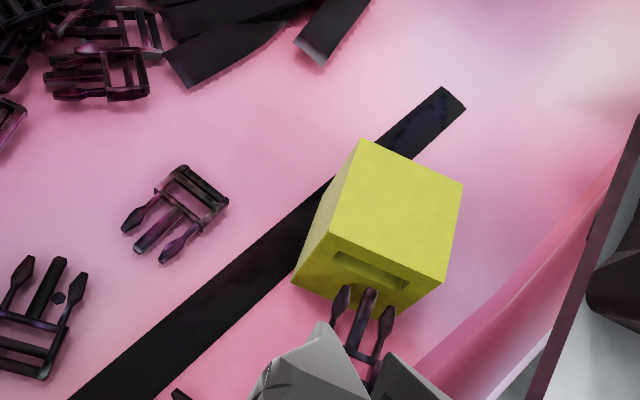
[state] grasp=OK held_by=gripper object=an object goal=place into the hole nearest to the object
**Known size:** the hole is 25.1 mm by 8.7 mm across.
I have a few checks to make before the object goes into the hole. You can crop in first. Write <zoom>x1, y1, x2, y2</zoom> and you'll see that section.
<zoom>250, 200, 440, 390</zoom>
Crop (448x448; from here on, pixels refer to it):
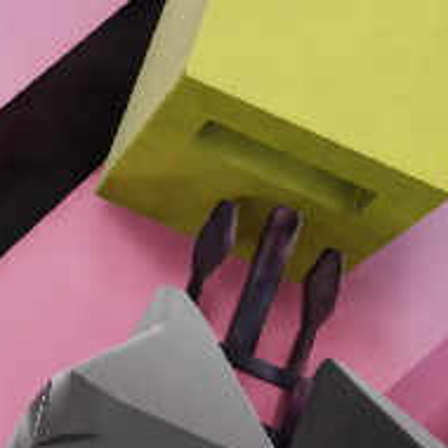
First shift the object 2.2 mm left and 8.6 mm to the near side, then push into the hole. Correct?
No. Swing the object's back end 5 deg right and 16 deg to the near side, pivoting on its leading end. Then make that move, and push it straight in.
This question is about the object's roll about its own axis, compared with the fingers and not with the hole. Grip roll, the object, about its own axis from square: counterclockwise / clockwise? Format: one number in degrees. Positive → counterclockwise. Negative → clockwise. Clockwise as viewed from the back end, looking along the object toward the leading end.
0
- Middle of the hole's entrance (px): (282, 169)
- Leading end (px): (288, 209)
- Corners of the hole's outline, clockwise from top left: (209, 118), (380, 194), (352, 217), (187, 144)
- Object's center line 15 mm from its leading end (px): (250, 312)
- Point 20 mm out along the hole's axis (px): (244, 304)
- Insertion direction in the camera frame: [0.29, -0.78, 0.56]
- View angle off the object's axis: 79 deg
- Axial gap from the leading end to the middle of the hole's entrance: 1.2 mm
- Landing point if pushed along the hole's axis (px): (290, 202)
